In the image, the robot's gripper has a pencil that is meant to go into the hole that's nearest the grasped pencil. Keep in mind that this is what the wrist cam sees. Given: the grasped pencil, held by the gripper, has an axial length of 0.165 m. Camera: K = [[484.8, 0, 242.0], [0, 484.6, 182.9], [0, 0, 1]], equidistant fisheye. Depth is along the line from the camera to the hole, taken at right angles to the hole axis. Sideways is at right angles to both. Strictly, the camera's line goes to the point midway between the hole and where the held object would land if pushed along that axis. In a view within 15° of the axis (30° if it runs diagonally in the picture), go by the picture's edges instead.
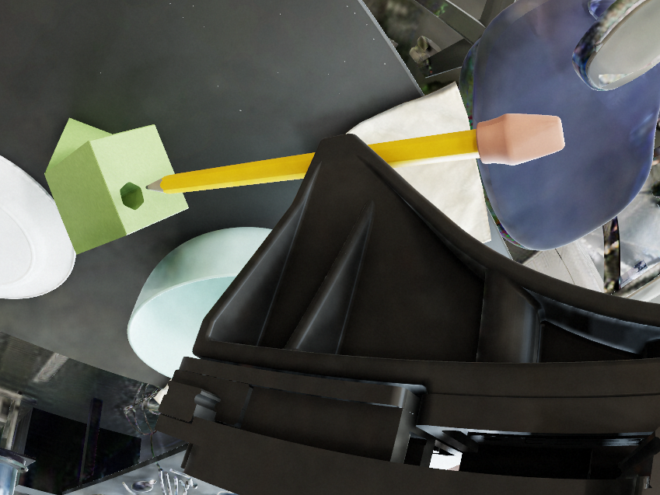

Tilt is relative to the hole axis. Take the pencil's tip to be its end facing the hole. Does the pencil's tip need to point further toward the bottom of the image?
Yes
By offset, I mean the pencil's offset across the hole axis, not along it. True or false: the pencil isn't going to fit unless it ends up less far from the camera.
False
